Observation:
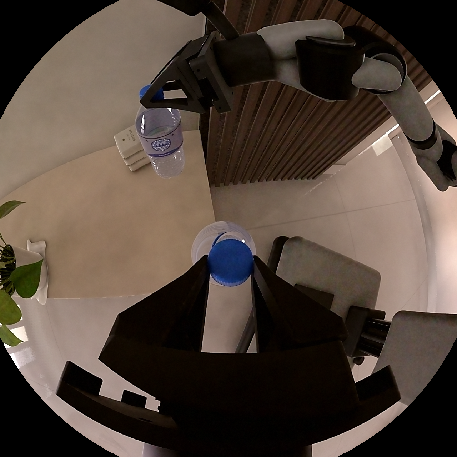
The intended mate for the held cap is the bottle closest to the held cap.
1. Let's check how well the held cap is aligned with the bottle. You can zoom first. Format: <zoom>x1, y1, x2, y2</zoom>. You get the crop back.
<zoom>170, 200, 290, 320</zoom>
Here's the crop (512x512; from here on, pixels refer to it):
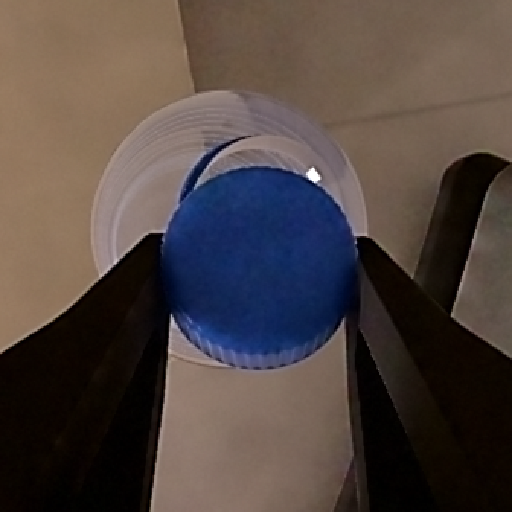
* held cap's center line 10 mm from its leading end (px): [259, 260]
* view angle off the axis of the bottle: 11°
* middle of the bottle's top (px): [269, 209]
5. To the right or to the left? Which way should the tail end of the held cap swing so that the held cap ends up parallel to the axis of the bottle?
right
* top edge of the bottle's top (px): [269, 134]
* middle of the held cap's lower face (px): [258, 278]
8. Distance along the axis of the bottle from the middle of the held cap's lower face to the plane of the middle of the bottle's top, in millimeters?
Unclear from nearly end-on: about 0 to 13 mm. A look from the side would help.
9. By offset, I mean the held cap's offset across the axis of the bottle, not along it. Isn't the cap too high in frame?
No
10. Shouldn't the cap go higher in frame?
Yes
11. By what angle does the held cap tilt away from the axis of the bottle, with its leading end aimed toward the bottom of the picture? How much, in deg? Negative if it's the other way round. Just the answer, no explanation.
16
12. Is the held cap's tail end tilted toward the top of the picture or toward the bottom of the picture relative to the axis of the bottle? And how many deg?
up, 16°
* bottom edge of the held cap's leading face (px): [258, 371]
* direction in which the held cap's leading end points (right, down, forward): [0.01, 0.46, 0.89]
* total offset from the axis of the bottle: 12 mm
